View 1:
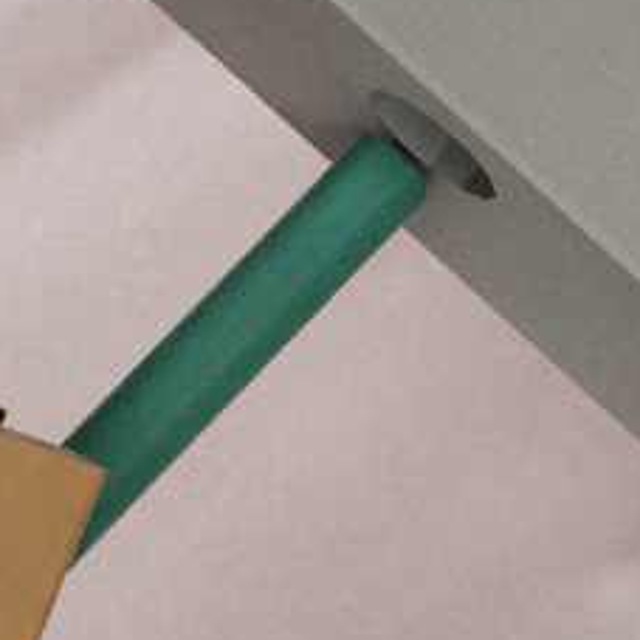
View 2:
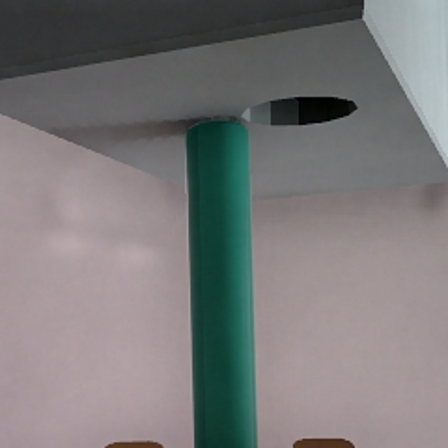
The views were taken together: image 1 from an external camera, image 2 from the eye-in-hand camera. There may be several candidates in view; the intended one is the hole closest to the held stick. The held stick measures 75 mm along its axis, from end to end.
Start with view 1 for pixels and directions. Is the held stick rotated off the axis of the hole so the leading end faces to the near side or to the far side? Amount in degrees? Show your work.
If it were straight, the held stick would be seen about 77° from end-on
It's seen about 75° from end-on
Its back end leans 77 - 75 = 2° to the near side, so its leading end points to the far side
So: far side, 2°
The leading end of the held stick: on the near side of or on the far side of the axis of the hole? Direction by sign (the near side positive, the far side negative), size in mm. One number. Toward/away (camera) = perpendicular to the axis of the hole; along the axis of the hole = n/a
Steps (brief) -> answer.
View 1: leading end at [397, 162], hole at [432, 144]
View 2: leading end at [216, 128], hole at [299, 112]
Let g be the gap along the axis, d the offset away from view 1's camera, and s the offset to the right in view 1
s ≈ -0.8 mm
In view 1 it looks 2.0 mm out along the axis: 0.97 g + 0.24 d = 2.0
In view 2 it looks -6.4 mm across the axis (right is positive): -0.94 d + 0.35 s = -6.4
Solving: g = 0.5 mm, d = 6.5 mm
So: -6.5
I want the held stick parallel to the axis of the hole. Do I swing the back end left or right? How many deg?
right, 3°
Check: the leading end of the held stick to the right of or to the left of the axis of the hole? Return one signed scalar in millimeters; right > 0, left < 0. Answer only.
-0.8
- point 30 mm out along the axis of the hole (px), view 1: [56, 583]
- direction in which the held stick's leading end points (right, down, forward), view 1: [0.68, -0.70, 0.22]
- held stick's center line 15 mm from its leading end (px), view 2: [221, 320]
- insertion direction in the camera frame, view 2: [-0.04, -1.00, -0.03]
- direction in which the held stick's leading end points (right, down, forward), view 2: [-0.03, -1.00, 0.03]
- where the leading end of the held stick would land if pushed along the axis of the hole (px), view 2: [216, 123]
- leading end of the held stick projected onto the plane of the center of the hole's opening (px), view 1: [402, 157]
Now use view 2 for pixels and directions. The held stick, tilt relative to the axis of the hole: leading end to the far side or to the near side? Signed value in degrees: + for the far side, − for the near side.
4
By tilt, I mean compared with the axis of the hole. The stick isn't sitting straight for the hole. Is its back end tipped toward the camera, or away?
Toward
